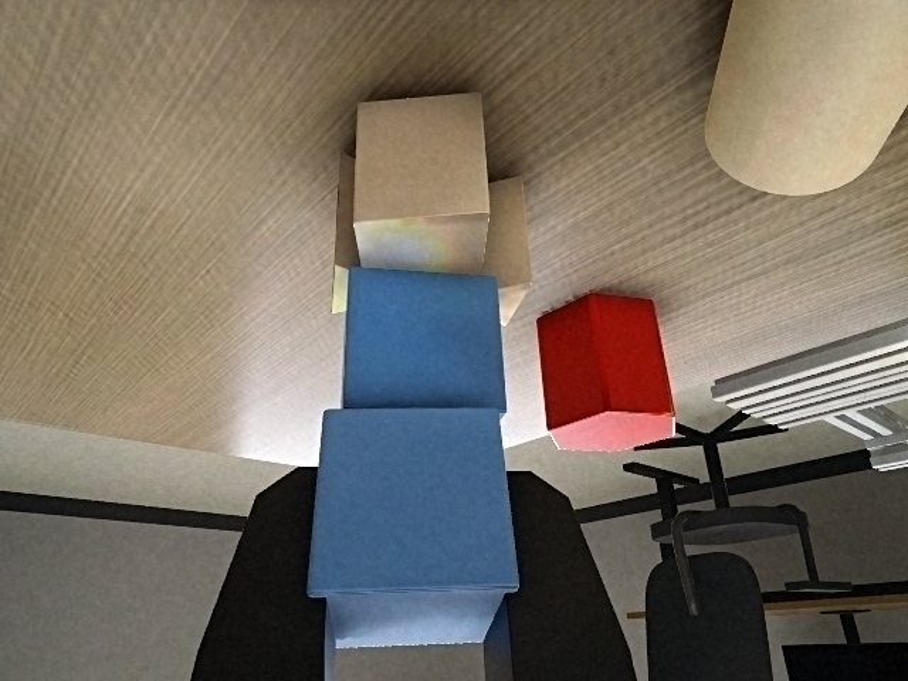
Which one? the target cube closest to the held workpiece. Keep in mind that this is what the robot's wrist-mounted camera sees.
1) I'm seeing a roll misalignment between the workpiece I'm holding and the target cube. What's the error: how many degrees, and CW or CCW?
6.1° CCW
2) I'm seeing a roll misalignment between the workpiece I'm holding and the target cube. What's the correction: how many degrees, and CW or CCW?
6.1° CW
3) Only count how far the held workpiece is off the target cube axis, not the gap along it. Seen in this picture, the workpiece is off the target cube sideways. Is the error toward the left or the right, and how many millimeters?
Toward the left, 1.2 mm
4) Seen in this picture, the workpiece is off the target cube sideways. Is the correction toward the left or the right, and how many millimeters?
Toward the right, 1.2 mm
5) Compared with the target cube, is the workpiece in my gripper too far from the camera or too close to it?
It's too close to the camera.
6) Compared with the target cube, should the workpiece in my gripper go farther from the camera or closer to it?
It should go farther from the camera.
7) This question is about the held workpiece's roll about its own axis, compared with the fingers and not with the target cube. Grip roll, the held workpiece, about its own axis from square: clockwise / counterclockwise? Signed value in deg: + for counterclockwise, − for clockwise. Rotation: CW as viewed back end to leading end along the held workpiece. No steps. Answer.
1.2
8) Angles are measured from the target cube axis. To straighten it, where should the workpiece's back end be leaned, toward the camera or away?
It should be leaned away from the camera.
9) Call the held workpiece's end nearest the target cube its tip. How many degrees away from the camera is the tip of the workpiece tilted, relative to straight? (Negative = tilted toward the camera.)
13.7°
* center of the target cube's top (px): x=416, y=434
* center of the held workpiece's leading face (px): x=410, y=449
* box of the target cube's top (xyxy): [338, 406, 509, 456]
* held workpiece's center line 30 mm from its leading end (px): x=412, y=615
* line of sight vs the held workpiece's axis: 60.2°
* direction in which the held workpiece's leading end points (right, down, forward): [-0.05, -0.77, 0.64]
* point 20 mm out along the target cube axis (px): x=417, y=536
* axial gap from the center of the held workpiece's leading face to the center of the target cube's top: 5.1 mm
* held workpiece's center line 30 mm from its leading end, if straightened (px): x=410, y=623
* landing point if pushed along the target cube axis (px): x=410, y=423
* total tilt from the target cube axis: 13.7°
